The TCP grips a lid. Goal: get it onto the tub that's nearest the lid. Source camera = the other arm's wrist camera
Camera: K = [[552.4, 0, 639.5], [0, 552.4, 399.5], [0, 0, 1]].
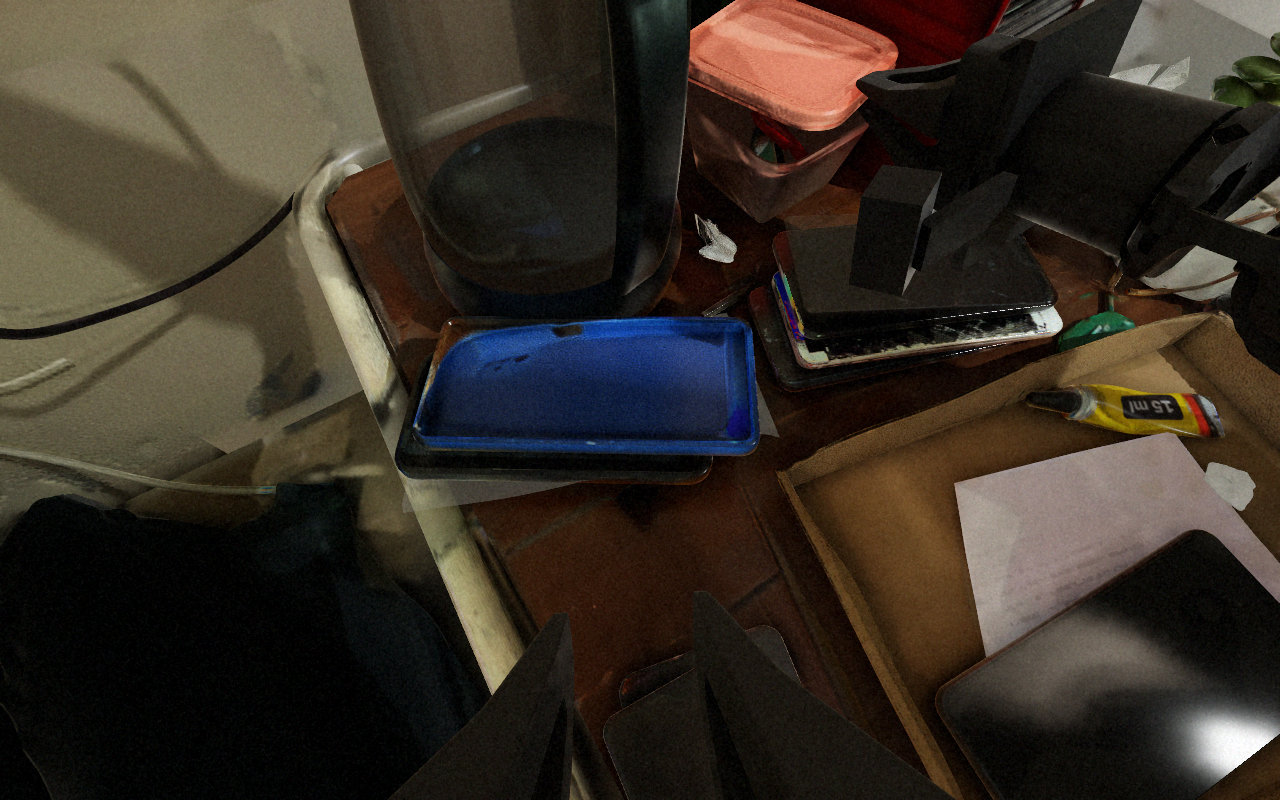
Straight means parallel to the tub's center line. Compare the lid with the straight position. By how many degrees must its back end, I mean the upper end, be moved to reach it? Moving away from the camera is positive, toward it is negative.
-3°

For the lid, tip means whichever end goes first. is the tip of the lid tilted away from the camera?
no

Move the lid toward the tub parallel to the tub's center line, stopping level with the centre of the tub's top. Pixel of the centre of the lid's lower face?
(774, 106)

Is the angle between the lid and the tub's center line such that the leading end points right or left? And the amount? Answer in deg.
1° left

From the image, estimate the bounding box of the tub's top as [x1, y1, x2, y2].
[668, 36, 892, 174]

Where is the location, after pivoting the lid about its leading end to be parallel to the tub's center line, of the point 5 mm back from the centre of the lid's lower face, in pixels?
(786, 53)

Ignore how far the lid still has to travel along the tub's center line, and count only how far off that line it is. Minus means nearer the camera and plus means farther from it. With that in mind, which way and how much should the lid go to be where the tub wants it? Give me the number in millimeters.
+8 mm

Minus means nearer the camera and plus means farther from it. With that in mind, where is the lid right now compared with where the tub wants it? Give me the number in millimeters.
-8 mm

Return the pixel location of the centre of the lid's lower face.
(784, 62)

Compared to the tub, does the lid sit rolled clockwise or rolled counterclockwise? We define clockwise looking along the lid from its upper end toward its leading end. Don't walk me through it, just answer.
counterclockwise

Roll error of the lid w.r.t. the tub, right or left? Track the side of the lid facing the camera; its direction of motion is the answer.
right

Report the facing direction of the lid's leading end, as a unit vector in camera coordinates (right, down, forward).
[-0.03, 0.51, 0.86]

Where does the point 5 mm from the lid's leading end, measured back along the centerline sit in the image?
(786, 53)

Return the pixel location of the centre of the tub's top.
(778, 98)

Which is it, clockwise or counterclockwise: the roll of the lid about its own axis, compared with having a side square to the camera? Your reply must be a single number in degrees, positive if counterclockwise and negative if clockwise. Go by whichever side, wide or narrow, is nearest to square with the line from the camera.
-23
